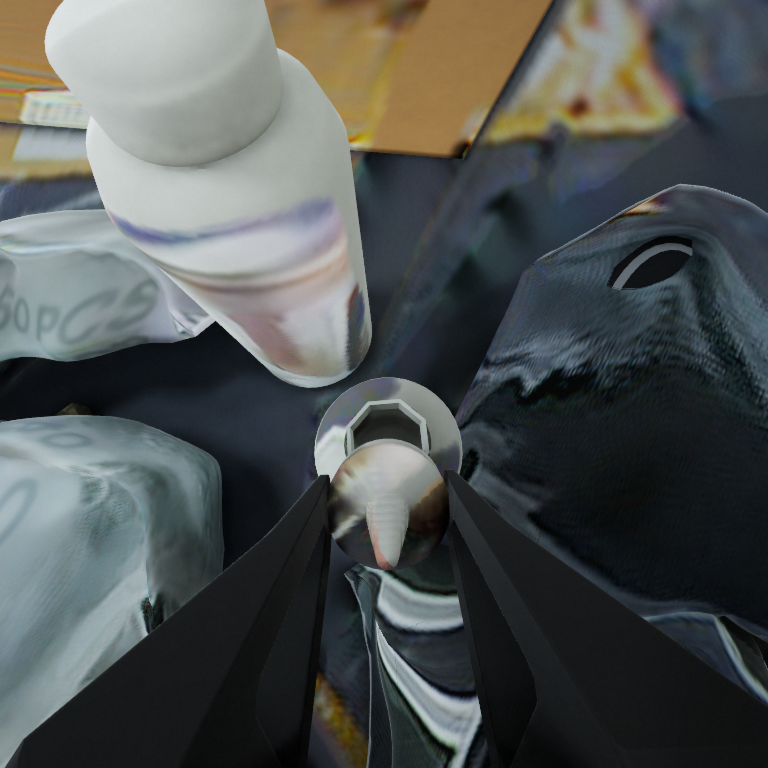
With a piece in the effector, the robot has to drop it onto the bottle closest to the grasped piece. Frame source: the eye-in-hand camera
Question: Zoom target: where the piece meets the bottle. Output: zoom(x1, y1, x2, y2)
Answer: zoom(170, 300, 560, 690)
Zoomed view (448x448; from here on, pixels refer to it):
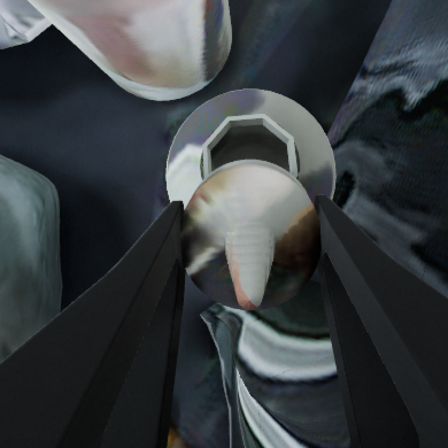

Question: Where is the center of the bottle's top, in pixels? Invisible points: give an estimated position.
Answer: (249, 160)

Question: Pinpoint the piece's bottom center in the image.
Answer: (250, 222)

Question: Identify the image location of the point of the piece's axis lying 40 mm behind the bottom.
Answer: (249, 295)

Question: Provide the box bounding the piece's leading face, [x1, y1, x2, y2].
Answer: [186, 158, 314, 285]

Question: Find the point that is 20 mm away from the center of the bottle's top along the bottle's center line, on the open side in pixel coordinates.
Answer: (249, 151)

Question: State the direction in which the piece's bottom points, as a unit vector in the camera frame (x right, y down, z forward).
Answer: [0.01, -0.02, 1.00]

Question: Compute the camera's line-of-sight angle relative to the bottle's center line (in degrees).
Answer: 6.9°

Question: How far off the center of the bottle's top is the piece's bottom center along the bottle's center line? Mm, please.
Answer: Hard to tell when looking along the axis: roughly 0 to 9 mm. A side view would help.

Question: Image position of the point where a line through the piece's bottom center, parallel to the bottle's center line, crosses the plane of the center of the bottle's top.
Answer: (250, 221)

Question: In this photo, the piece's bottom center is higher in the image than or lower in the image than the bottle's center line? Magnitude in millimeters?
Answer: Lower, 18.6 mm

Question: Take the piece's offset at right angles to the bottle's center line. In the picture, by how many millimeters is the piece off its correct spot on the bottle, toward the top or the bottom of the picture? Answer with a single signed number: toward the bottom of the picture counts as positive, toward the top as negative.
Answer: +18.6 mm

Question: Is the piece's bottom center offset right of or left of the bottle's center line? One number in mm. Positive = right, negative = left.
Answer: +0.1

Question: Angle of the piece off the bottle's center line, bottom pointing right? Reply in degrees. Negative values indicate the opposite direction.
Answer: -0.1

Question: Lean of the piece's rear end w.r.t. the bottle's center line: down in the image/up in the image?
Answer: Down

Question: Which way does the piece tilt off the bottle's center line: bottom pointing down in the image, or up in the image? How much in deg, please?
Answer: Up, 17.5°
